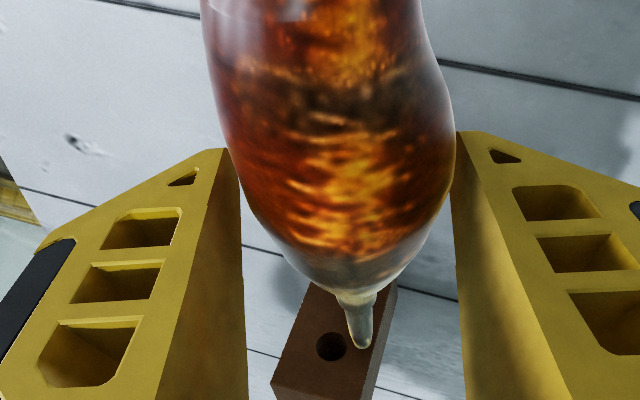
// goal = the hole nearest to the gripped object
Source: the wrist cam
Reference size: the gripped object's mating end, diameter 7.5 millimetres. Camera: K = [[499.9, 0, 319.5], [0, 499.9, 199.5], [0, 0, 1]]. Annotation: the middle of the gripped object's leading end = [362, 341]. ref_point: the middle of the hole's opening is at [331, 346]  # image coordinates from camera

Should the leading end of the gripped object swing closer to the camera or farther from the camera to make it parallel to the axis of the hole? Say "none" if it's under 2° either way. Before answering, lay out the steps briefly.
Leading end at [362, 341]
50 mm back along its center line: [348, 252]
If it were straight, that would be at [349, 241]
The difference has a component of 10.7 px closer to the camera
At about 3.22 px/mm, that's 10.7 / 3.22 = 3.3 mm
Its rear end leans asin(3.3 / 50) = 4° that way, so its leading end points farther from the camera
Answer: closer

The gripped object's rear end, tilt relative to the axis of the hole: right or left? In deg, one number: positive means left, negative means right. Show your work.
Leading end at [362, 341]
50 mm back along its center line: [348, 252]
If it were straight, that would be at [349, 241]
The difference has a component of 2.7 px left
At about 4.11 px/mm, that's 2.7 / 4.11 = 0.7 mm
Its rear end leans asin(0.7 / 50) = 1° that way, so its leading end points right
Answer: 1
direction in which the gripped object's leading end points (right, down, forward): [0.13, 0.64, 0.76]

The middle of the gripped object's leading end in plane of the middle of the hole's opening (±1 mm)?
yes
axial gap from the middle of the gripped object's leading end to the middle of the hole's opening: 0.7 mm
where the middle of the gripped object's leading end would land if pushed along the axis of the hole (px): [362, 342]
